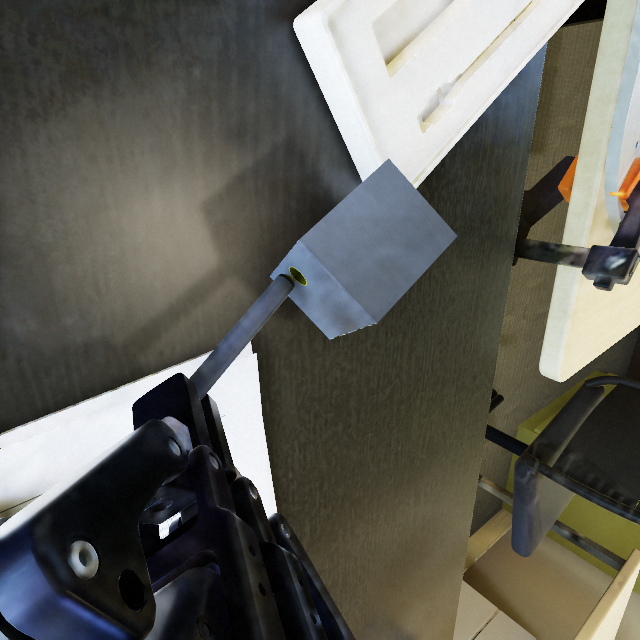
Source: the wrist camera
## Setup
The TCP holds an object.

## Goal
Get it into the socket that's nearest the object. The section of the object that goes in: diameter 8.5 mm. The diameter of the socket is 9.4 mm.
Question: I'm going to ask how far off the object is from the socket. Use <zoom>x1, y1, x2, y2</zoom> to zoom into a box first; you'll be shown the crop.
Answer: <zoom>230, 230, 330, 330</zoom>
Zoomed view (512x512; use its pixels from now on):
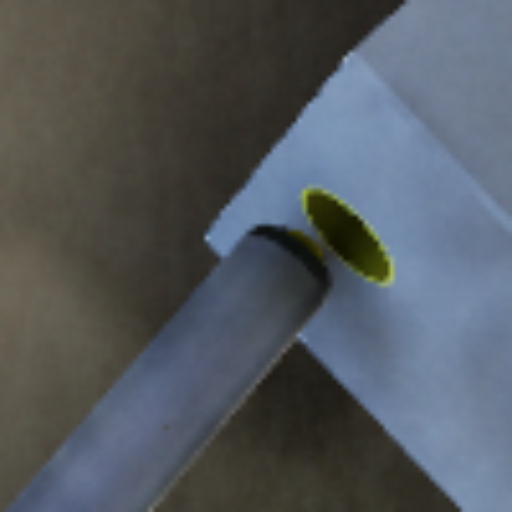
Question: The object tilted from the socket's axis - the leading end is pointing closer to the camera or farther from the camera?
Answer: Farther
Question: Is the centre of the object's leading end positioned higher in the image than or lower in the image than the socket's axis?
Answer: Higher
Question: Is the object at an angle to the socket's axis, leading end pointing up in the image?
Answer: Yes
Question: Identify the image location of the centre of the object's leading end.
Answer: (307, 241)
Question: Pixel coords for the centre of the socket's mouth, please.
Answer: (347, 236)
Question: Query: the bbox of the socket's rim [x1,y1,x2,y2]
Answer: [305, 190, 390, 280]
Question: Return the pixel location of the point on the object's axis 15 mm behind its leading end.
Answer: (195, 374)
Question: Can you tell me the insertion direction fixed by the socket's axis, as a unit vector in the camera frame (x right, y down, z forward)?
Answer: [0.67, -0.68, 0.32]
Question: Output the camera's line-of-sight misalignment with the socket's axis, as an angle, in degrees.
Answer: 70
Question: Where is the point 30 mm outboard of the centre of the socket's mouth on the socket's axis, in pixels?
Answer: (78, 490)
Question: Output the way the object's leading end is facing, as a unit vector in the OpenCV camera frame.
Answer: [0.56, -0.73, 0.39]
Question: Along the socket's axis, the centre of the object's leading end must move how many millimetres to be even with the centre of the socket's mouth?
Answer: 1.8 mm
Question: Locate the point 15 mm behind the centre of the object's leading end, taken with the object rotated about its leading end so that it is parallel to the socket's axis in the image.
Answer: (177, 364)
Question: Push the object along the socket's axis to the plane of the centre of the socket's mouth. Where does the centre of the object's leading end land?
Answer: (323, 227)
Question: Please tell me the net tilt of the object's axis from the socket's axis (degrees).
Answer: 8
